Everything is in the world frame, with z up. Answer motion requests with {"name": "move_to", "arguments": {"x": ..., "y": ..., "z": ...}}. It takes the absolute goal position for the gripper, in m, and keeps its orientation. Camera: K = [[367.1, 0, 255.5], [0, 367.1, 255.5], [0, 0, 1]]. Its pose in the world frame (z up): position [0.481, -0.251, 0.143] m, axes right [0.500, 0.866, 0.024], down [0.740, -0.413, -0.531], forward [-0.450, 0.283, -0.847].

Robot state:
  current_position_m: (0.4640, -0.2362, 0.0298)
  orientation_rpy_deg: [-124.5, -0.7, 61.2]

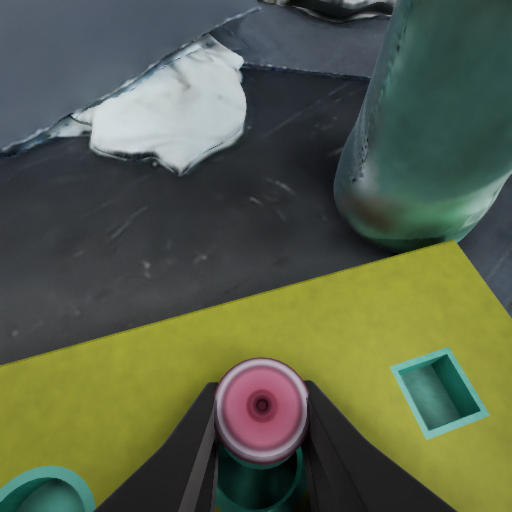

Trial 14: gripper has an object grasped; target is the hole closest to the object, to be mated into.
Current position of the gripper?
(0.4640, -0.2362, 0.0298)
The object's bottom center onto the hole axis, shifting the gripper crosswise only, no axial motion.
{"name": "move_to", "arguments": {"x": 0.4715, "y": -0.2419, "z": 0.0298}}
